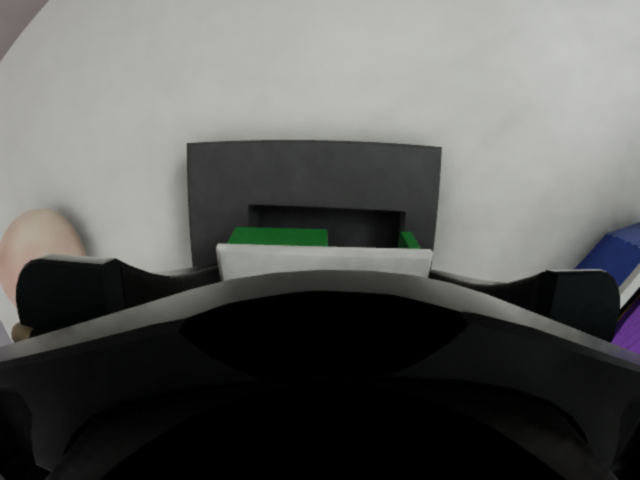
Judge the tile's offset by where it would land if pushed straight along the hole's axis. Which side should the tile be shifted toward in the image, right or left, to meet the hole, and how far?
Left, 2 mm

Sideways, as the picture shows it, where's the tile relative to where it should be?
Too far right

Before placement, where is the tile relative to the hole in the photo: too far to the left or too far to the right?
It's too far to the right.

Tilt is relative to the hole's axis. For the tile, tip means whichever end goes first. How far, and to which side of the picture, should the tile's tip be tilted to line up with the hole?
9° to the right

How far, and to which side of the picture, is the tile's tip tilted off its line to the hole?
9° to the left

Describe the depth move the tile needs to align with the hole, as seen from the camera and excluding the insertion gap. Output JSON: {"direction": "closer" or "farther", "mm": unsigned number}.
{"direction": "closer", "mm": 4}

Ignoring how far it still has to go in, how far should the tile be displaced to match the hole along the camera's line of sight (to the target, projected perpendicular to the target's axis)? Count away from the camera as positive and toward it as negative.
-4 mm

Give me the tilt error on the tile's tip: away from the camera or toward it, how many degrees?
Toward the camera, 9°

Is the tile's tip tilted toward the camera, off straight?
Yes.
